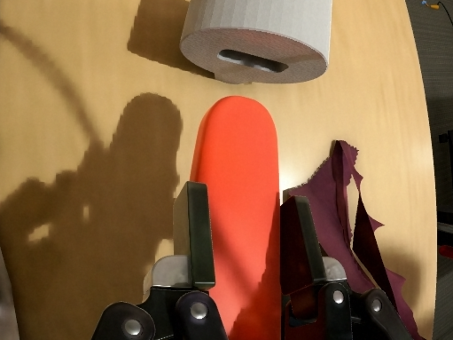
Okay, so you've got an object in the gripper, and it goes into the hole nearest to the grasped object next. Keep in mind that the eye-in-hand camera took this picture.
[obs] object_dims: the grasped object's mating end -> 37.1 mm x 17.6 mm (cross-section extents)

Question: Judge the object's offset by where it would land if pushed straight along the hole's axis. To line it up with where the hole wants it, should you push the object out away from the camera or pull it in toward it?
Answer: Push out
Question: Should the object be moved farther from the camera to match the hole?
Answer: Yes
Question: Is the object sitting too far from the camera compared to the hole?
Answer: No
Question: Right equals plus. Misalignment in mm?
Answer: -3.3 mm
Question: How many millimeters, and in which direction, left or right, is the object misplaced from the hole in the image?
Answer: 3.3 mm, left
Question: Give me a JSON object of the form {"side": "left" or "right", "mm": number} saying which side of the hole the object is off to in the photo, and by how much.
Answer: {"side": "left", "mm": 3.3}
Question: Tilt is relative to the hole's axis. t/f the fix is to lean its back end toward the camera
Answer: false
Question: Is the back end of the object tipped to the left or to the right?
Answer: right
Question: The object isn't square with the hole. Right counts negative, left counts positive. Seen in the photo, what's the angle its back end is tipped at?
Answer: -5°
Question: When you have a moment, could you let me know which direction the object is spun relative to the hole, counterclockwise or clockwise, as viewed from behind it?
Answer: Clockwise
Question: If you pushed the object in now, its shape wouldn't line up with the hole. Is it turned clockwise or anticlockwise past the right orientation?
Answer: It's turned clockwise past it.
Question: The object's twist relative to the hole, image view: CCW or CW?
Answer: CW
